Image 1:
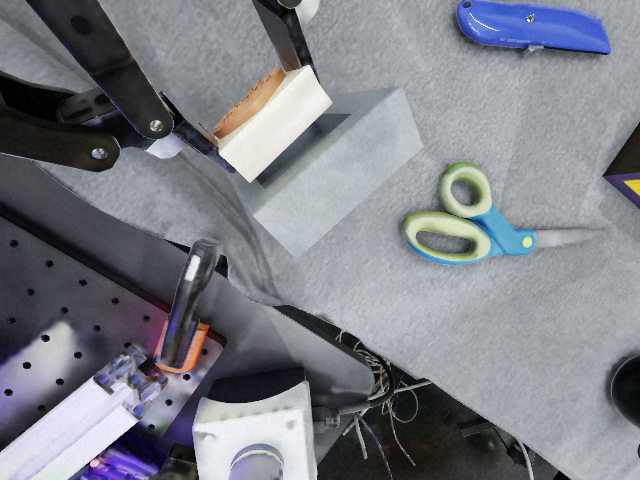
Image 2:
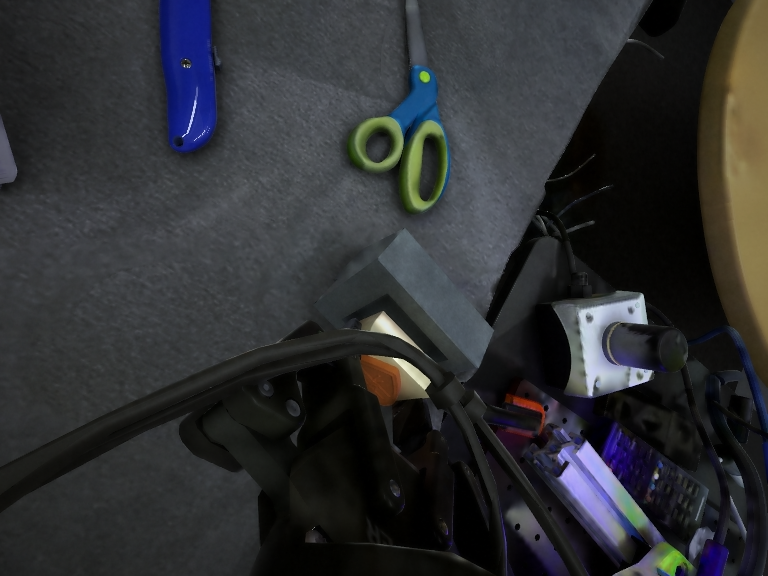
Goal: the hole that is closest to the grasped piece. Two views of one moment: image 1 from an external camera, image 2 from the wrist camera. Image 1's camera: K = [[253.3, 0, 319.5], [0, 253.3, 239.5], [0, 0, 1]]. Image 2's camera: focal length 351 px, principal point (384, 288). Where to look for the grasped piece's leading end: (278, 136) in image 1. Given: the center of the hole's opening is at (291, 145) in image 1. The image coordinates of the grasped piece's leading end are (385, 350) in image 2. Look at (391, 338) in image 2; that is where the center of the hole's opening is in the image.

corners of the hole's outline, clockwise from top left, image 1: (246, 168), (310, 113), (352, 113), (265, 189)
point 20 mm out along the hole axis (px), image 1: (266, 111)
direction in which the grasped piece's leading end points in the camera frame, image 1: [0.58, 0.57, 0.59]
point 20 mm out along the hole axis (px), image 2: (375, 362)
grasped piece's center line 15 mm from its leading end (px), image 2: (374, 370)
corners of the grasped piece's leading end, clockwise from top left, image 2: (334, 331), (383, 310), (443, 371), (387, 382)
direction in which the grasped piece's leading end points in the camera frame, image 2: [0.42, -0.64, 0.64]
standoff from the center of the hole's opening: 7.1 mm
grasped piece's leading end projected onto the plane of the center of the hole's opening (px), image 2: (391, 342)
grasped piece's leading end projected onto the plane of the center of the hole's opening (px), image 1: (286, 147)
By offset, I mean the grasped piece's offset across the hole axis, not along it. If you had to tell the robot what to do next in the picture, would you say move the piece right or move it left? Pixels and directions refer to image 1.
I'd say move it right.
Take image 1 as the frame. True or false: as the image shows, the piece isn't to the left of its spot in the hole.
False
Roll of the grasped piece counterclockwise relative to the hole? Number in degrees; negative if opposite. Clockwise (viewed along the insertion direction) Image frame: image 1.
-3
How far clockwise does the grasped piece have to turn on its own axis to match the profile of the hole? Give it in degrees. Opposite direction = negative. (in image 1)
-3
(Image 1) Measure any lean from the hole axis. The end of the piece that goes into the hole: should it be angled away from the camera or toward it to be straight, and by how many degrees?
Toward the camera, 2°
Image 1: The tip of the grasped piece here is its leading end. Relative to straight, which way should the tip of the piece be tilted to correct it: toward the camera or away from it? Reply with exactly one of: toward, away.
toward
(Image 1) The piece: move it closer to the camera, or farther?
Closer
